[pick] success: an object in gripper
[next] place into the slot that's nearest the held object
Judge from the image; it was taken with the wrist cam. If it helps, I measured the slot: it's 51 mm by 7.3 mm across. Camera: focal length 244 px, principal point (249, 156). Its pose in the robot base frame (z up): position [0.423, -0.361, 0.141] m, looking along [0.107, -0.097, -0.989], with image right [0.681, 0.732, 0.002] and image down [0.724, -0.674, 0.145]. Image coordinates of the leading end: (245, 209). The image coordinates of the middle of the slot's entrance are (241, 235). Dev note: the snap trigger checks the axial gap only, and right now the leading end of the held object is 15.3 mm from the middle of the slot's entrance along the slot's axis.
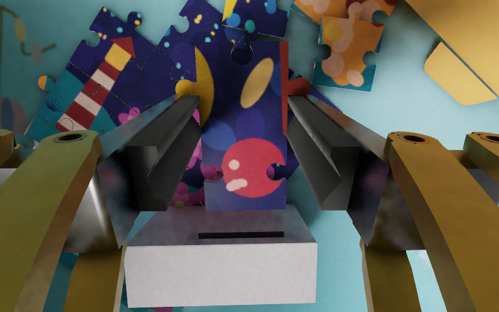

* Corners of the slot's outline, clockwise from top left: (198, 233), (283, 231), (286, 237), (195, 238)
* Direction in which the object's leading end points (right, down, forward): [0.02, 0.97, 0.23]
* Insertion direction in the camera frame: [0.01, 0.99, 0.14]
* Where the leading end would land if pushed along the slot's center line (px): (246, 234)

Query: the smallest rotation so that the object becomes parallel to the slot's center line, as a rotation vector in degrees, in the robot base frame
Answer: [-3, -4, -1]

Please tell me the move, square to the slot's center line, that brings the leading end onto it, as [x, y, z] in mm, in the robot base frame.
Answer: [-1.9, -2.1, 0.3]

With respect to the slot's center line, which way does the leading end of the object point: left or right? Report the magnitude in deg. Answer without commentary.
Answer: Right, 1°

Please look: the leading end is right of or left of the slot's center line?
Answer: Right

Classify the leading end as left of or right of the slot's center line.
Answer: Right

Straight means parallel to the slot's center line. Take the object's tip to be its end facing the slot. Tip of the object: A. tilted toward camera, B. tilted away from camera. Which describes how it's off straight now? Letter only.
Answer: B

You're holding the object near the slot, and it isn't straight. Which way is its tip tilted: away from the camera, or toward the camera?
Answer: away
